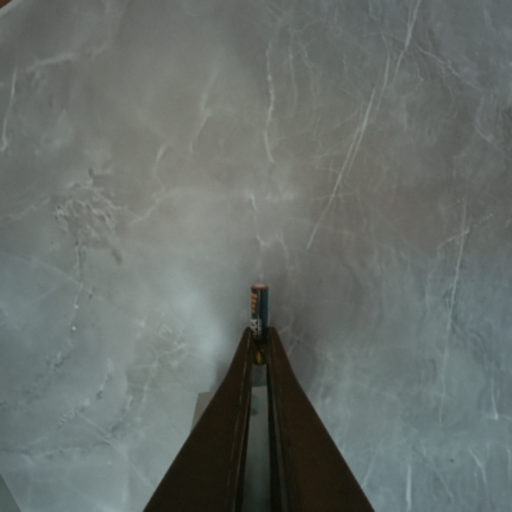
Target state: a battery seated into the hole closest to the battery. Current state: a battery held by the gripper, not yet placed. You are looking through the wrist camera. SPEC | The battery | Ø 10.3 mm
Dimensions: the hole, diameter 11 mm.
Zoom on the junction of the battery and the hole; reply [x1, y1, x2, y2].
[190, 310, 340, 460]
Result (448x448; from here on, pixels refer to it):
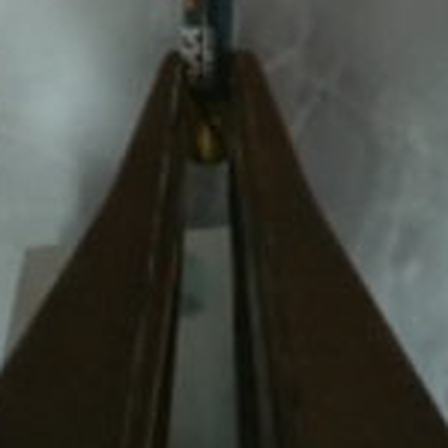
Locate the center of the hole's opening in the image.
[182, 281]
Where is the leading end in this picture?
[208, 152]
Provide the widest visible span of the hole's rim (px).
65
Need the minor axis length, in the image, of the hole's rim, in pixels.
56
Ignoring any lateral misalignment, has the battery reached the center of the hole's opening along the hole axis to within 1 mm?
no
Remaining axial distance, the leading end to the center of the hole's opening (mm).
27.0 mm
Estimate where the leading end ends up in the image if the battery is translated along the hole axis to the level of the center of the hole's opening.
[205, 252]
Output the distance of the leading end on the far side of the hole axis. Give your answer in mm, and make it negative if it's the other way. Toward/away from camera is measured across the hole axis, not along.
5.4
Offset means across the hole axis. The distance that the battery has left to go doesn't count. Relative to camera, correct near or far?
Near
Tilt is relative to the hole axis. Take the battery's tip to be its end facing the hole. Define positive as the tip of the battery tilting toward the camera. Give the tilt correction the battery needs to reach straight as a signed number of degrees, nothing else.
-9
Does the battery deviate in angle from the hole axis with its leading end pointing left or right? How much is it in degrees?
1 deg right
